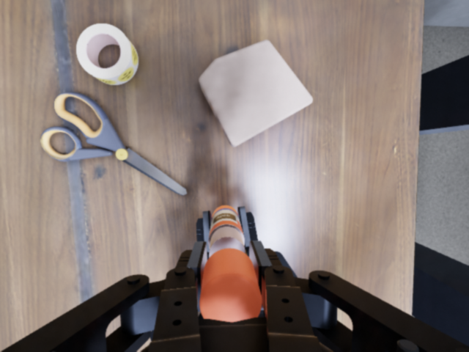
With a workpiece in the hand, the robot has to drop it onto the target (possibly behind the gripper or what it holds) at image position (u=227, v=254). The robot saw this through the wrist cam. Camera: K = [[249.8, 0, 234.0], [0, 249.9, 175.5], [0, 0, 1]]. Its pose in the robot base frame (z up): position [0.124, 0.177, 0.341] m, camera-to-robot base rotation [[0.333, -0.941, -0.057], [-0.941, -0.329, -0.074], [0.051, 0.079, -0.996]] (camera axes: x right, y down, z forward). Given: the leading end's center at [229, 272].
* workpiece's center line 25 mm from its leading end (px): [230, 299]
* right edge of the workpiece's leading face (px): [254, 270]
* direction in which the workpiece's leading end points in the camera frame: [-0.05, -0.08, 1.00]
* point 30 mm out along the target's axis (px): [228, 277]
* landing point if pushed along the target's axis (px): [227, 252]

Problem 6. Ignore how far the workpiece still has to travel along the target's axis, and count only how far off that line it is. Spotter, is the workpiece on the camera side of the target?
Yes

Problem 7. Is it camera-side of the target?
Yes.

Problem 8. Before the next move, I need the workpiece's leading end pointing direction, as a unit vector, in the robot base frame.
[0.00, 0.00, -1.00]

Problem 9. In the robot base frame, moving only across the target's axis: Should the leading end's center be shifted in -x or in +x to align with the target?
-x

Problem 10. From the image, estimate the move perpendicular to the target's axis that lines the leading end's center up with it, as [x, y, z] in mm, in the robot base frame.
[-1.8, -0.3, 0.0]
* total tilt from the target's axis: 0 degrees
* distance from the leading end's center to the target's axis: 1.8 mm
